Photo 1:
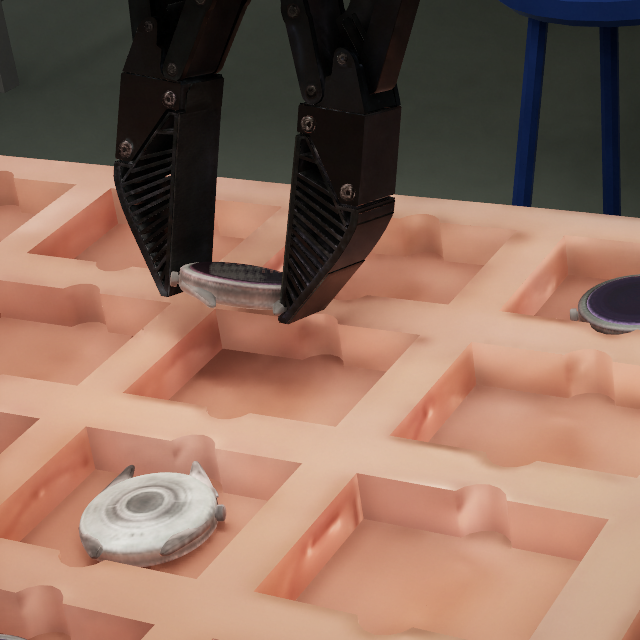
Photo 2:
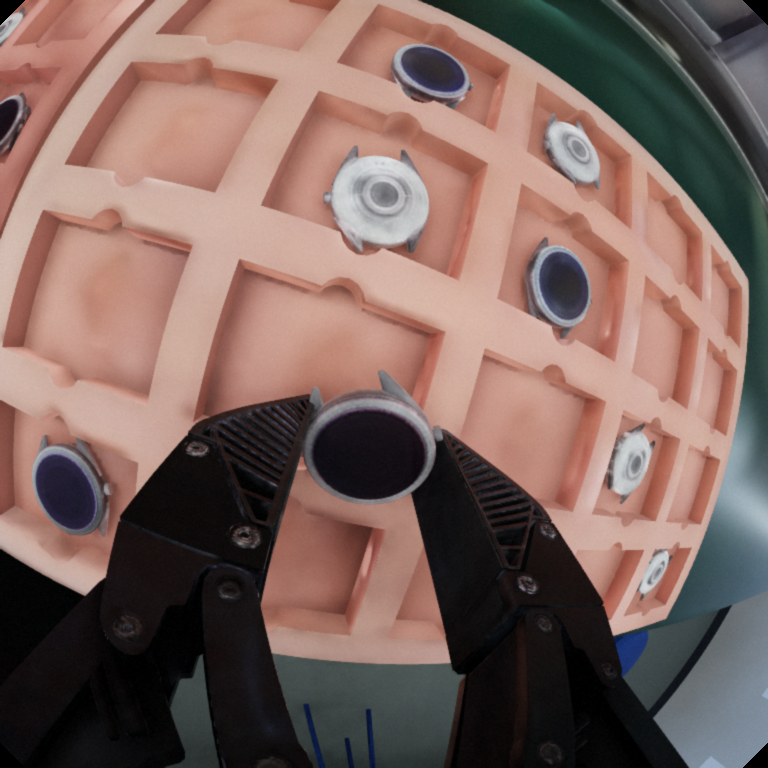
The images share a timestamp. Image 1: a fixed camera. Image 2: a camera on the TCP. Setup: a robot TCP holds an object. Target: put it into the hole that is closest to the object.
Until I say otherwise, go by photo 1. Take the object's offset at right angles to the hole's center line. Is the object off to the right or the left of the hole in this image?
The left
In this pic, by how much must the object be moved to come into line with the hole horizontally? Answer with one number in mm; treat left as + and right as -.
-7.2 mm
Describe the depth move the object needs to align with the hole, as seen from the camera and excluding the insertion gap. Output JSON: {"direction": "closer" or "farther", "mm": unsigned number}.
{"direction": "closer", "mm": 24.5}
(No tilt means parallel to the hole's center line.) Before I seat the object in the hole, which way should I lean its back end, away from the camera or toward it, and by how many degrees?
Toward the camera, by 15 degrees.
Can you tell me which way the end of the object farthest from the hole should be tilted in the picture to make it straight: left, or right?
Left
